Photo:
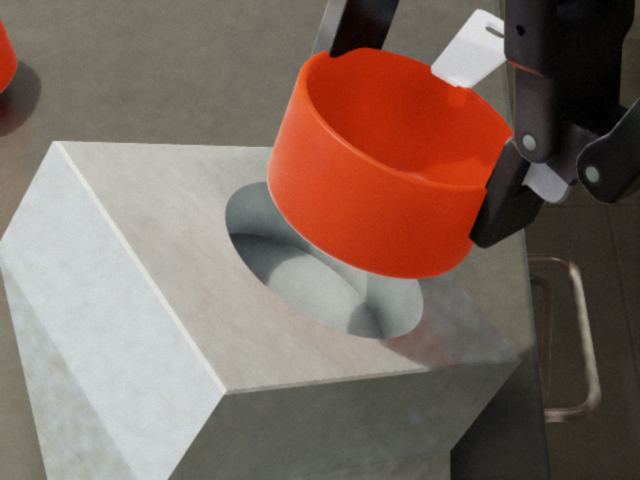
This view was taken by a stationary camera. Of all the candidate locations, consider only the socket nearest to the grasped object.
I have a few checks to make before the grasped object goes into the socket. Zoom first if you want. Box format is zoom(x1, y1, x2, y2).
zoom(170, 40, 550, 420)
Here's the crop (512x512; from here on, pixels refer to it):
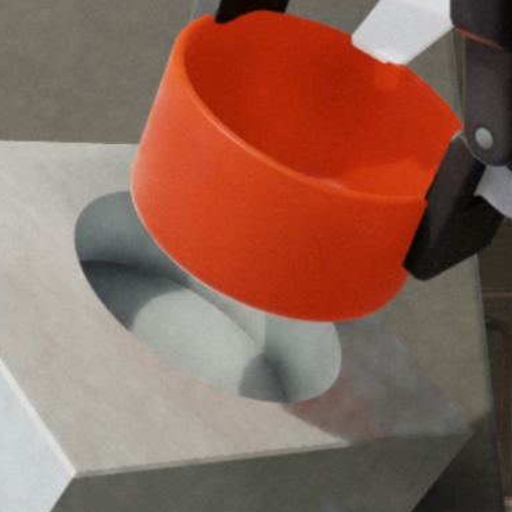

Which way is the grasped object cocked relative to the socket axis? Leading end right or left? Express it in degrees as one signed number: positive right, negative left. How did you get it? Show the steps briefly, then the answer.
Leading end at x=262, y=235
30 mm back along its center line: x=319, y=115
If it were straight, that would be at x=339, y=121
The difference has a component of 19.7 px left
At about 5.18 px/mm, that's 19.7 / 5.18 = 3.8 mm
Its back end leans asin(3.8 / 30) = 7° that way, so its leading end points right
=> 7

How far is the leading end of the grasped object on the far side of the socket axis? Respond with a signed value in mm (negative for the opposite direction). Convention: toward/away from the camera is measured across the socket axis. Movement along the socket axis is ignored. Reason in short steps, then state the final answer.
Leading end at x=262, y=235, socket at x=210, y=292
Gap along the axis ≈ 20.7 mm
Pushed straight in, it lands at x=212, y=308
Its miss has a component of 11.9 px to the near side
Scale that way ≈ 2.45 px/mm
Offset = 11.9 / 2.45 = 4.9 mm
=> -4.9

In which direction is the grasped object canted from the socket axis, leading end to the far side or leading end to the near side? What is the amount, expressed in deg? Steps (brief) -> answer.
Leading end at x=262, y=235
30 mm back along its center line: x=319, y=115
If it were straight, that would be at x=339, y=121
The difference has a component of 4.5 px to the near side
At about 2.16 px/mm, that's 4.5 / 2.16 = 2.1 mm
Its back end leans asin(2.1 / 30) = 4° that way, so its leading end points to the far side
=> 4° to the far side

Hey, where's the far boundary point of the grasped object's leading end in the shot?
x=300, y=176

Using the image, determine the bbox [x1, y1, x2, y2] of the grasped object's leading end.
[131, 149, 389, 327]

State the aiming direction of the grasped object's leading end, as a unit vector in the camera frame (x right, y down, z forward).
[-0.35, 0.76, 0.55]

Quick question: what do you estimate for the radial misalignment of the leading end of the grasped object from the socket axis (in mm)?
5.4

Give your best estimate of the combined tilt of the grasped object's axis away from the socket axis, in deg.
8
